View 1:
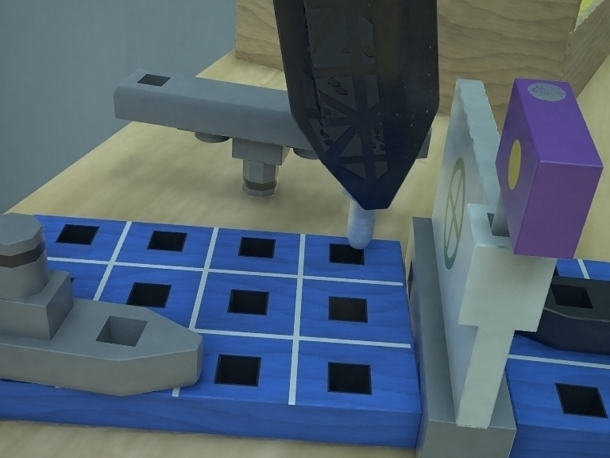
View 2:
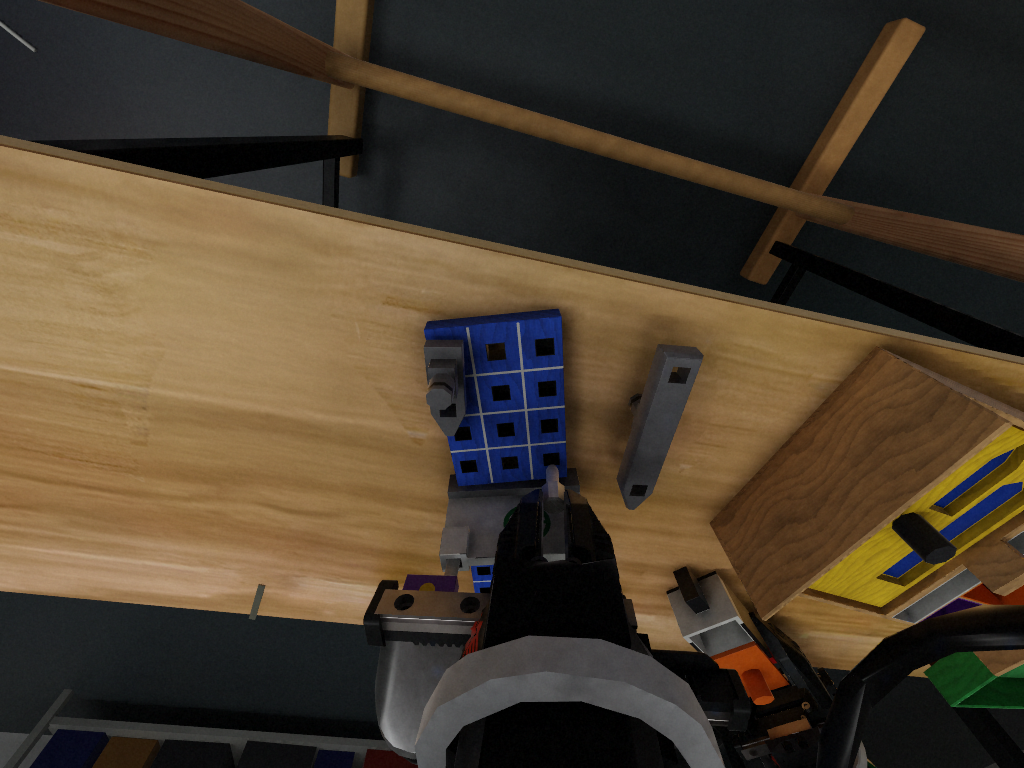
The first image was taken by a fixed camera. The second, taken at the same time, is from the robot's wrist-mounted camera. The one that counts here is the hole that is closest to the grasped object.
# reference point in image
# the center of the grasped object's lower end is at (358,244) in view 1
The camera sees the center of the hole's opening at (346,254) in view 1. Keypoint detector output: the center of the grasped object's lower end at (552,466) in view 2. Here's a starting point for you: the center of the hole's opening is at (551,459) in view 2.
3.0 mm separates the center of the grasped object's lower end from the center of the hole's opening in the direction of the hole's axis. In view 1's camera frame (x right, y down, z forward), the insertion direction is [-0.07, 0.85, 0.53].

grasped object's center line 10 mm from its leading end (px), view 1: (363,211)
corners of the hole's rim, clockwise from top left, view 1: (330,244), (362,246), (363,264), (330,261)
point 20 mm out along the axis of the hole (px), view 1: (354,182)
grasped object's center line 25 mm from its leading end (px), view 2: (553,503)
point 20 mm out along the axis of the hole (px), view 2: (555,486)
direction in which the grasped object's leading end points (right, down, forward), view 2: [0.05, -0.53, 0.85]
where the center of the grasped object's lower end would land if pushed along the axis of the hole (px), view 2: (551,462)
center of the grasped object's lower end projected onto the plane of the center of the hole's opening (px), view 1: (356,255)
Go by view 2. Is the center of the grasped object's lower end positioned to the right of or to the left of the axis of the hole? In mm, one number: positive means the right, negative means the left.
-0.3
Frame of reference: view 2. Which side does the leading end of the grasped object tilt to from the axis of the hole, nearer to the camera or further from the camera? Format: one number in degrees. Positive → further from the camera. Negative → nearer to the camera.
0
